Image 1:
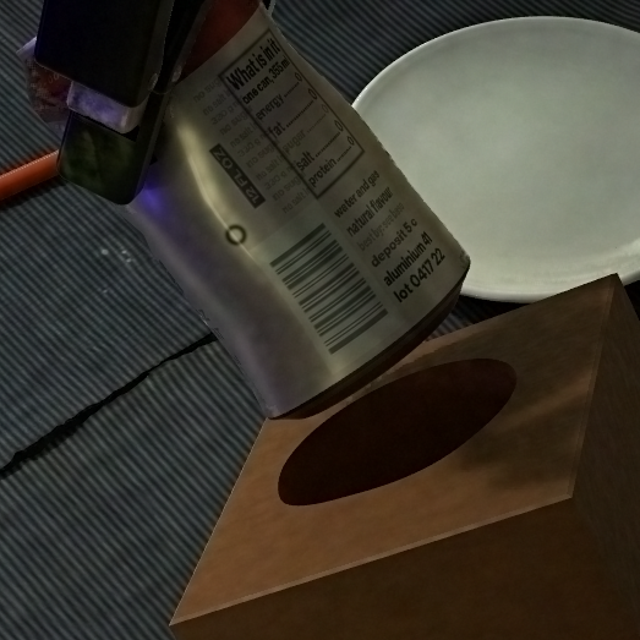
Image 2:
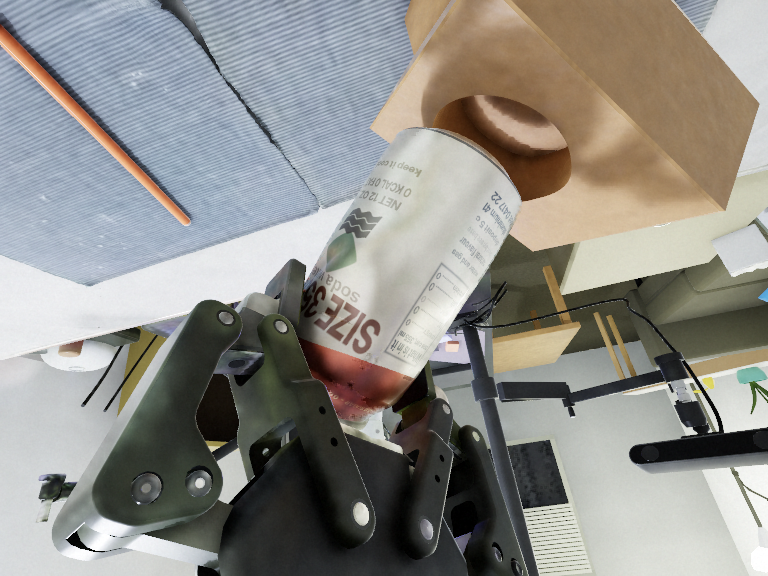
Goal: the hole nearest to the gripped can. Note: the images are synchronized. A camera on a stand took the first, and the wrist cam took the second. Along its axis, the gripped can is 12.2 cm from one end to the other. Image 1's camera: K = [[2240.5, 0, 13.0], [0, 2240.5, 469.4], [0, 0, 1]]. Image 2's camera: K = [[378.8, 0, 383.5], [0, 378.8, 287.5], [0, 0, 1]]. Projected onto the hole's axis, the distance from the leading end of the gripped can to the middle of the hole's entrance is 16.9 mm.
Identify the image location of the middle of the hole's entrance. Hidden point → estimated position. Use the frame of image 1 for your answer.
(391, 430)
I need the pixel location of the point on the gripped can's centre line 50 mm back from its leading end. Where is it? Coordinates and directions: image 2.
(405, 258)
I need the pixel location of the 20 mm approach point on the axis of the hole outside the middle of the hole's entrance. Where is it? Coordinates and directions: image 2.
(480, 190)
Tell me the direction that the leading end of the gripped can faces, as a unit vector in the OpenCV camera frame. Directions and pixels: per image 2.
[0.56, -0.83, 0.03]
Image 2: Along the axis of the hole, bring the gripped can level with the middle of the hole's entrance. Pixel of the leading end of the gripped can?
(480, 140)
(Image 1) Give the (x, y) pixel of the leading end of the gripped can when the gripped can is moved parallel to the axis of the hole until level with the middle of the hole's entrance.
(404, 408)
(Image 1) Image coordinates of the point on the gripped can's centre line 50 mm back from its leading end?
(262, 209)
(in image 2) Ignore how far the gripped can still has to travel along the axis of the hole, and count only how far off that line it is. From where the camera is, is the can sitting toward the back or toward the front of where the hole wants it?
front
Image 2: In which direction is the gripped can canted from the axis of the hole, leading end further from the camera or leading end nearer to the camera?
Nearer
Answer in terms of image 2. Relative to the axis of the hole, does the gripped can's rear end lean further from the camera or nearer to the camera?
Further
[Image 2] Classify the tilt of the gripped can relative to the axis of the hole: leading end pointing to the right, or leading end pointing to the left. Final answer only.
Right
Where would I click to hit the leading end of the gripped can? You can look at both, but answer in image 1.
(377, 355)
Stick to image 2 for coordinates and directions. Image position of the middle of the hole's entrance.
(497, 157)
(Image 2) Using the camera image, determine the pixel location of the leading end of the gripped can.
(465, 168)
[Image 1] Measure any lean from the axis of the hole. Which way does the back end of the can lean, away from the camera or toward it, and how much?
Away from the camera, 6 degrees.
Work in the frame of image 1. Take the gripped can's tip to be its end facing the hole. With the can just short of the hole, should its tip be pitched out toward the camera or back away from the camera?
Back away from the camera
